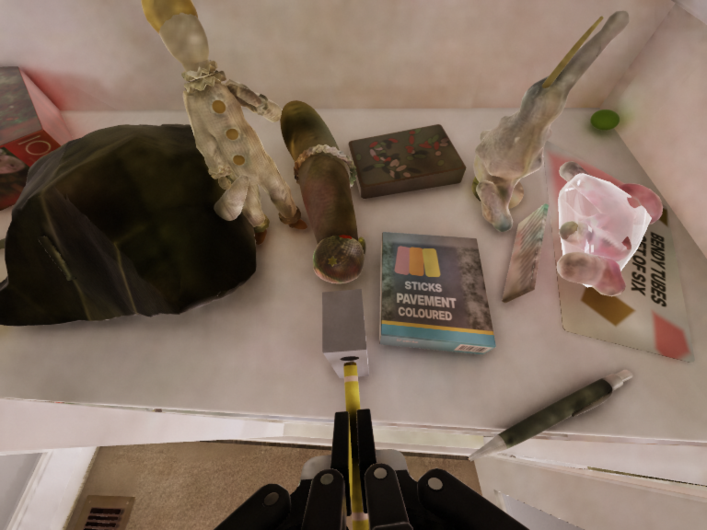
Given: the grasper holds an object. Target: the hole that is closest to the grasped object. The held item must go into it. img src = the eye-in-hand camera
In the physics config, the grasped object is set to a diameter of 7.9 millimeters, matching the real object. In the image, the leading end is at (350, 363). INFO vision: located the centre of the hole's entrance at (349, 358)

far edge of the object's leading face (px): (350, 364)
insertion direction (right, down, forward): [-0.06, -0.85, 0.52]
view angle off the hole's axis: 77°
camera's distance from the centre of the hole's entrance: 17.1 cm
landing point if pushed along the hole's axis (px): (349, 359)
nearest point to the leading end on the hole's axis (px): (349, 362)
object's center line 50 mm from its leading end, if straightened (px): (355, 468)

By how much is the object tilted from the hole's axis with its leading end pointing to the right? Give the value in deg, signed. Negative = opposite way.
-1

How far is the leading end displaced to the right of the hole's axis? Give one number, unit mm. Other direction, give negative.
0

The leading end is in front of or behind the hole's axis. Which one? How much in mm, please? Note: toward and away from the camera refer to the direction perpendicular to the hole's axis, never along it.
Hard to tell from this view: probably between 5 mm in front and 6 mm behind. A closer look or another angle would help.
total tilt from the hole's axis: 1°
